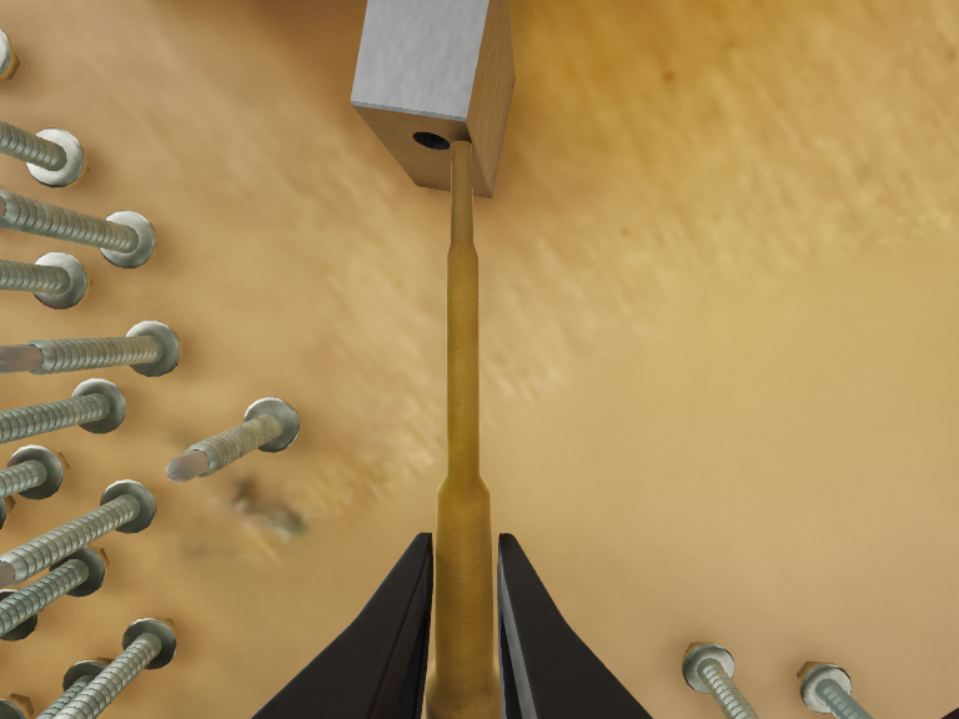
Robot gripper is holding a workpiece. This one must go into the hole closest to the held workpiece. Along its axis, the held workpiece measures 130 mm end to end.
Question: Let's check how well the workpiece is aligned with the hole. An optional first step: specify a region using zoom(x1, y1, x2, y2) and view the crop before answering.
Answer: zoom(380, 100, 600, 320)
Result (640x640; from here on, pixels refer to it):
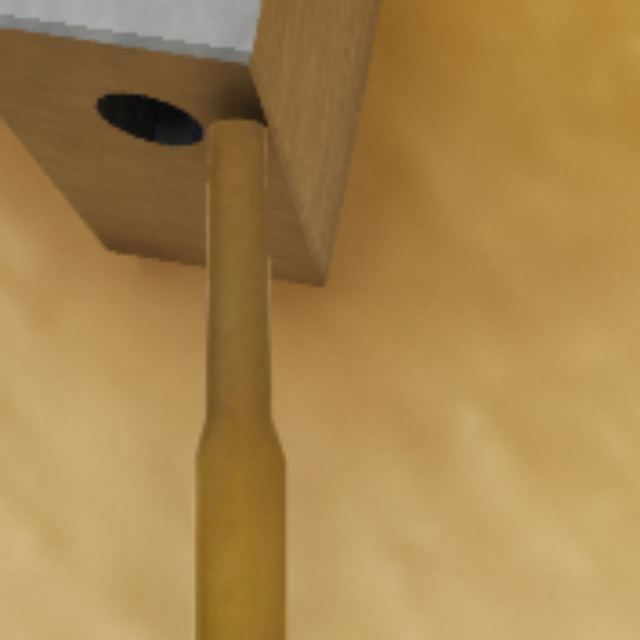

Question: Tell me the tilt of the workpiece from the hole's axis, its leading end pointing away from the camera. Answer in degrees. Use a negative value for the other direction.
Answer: -5

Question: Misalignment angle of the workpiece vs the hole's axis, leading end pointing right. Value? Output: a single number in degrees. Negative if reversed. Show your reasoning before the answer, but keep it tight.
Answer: Leading end at (237, 128)
20 mm back along its center line: (239, 467)
If it were straight, that would be at (174, 458)
The difference has a component of 67.3 px right
At about 16.1 px/mm, that's 67.3 / 16.1 = 4.2 mm
Its rear end leans asin(4.2 / 20) = 12° that way, so its leading end points left
Answer: -12

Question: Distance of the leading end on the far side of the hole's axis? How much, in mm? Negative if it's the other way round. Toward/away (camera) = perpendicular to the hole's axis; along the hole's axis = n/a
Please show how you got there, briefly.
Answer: Leading end at (237, 128), hole at (150, 120)
Gap along the axis ≈ 0.7 mm
Pushed straight in, it lands at (239, 117)
Its miss has a component of 25.9 px toward the camera
Scale that way ≈ 6.07 px/mm
Offset = 25.9 / 6.07 = 4.3 mm
Answer: -4.3

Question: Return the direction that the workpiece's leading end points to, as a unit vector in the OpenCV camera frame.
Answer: [0.00, -0.98, -0.18]

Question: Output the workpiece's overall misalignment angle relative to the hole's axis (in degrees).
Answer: 13 deg
